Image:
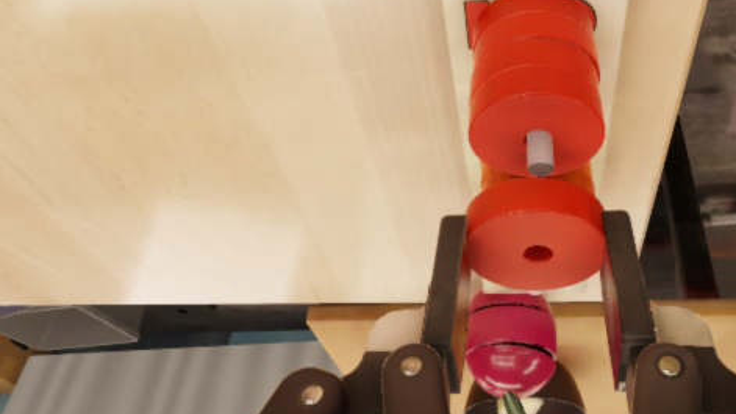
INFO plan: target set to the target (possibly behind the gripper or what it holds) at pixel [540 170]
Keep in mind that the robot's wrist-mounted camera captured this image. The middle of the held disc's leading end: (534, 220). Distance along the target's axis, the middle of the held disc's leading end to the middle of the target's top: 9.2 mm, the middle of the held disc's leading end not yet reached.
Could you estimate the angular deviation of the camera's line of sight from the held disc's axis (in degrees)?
55

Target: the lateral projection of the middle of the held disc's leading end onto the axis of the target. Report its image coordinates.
(542, 200)

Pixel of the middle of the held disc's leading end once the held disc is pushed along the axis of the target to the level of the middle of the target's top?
(533, 191)

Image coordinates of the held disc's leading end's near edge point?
(532, 176)

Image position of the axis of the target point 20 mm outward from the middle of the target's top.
(543, 238)

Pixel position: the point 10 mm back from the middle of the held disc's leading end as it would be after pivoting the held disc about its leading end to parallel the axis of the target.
(536, 255)

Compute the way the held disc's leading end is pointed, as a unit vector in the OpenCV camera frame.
[0.04, -0.72, 0.70]

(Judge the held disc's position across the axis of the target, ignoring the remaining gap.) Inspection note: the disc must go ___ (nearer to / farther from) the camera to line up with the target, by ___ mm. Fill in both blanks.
Nearer to, 9.8 mm

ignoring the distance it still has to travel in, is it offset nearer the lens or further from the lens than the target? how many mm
further from the lens, 9.8 mm

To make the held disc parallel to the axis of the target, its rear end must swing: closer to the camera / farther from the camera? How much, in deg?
4° farther

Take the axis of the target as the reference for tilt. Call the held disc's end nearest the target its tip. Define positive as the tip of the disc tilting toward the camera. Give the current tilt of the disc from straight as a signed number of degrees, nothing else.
-4

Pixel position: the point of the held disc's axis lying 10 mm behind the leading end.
(535, 253)

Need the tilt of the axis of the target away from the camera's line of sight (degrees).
55
